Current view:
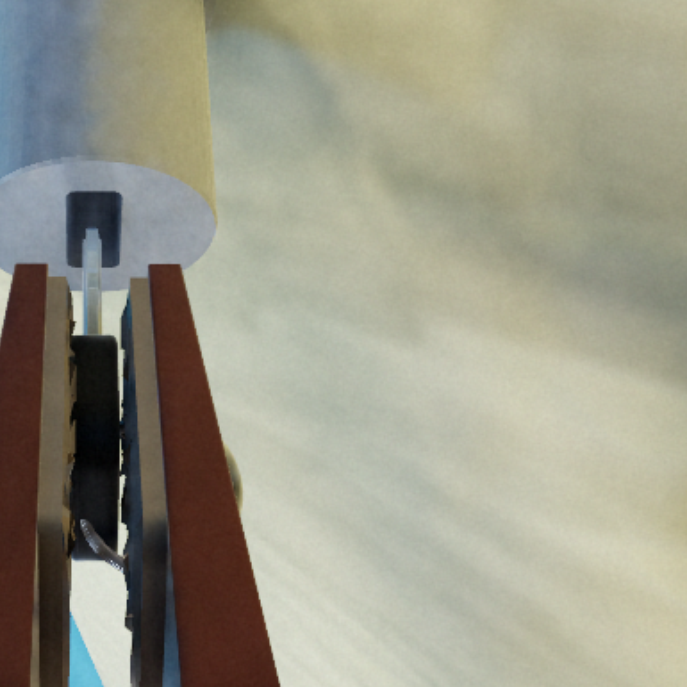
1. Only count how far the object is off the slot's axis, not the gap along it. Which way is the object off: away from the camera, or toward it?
toward
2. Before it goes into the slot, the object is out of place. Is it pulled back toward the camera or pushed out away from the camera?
Pulled back
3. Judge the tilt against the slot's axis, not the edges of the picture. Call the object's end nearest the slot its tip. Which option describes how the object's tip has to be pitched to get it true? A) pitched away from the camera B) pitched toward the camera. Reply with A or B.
B
